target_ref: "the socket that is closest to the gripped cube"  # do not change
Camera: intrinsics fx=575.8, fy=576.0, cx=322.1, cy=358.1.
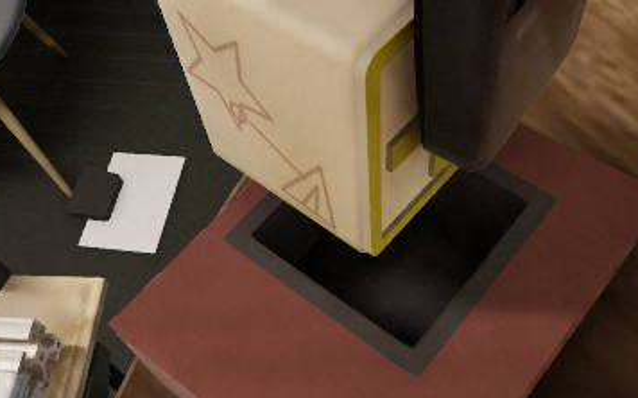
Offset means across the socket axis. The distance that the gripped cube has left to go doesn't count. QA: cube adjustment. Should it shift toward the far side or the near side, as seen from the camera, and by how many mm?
Near side, 6.8 mm

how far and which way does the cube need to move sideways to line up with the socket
5.2 mm right

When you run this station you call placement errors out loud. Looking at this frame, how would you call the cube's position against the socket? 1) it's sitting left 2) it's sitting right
1

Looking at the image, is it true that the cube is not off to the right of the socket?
Yes
